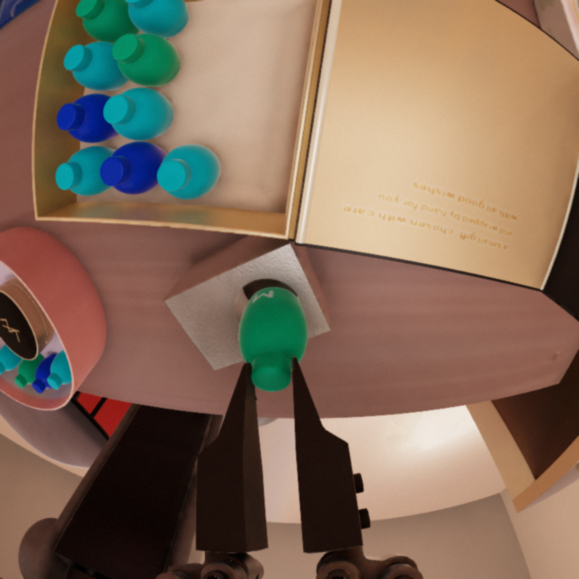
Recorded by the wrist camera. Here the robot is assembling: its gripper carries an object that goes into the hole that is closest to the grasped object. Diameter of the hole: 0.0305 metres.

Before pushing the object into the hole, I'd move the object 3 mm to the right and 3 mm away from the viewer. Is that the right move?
No. That move goes the wrong way. Swing the object's rear end 5 degrees toward the viewer, pivoting on its leading end. Shift the object 3 mm to the left and 3 mm away from the viewer. Then push it straight in.
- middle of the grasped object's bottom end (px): (274, 308)
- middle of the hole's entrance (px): (267, 309)
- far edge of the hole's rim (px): (264, 336)
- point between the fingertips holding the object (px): (269, 360)
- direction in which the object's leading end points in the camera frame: [-0.01, -0.53, 0.85]
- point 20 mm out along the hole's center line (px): (263, 335)
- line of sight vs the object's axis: 36 degrees
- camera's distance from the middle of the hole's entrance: 12.8 cm
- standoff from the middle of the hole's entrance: 2 mm
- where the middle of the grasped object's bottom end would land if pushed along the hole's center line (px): (274, 305)
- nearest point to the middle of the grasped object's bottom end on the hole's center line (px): (267, 312)
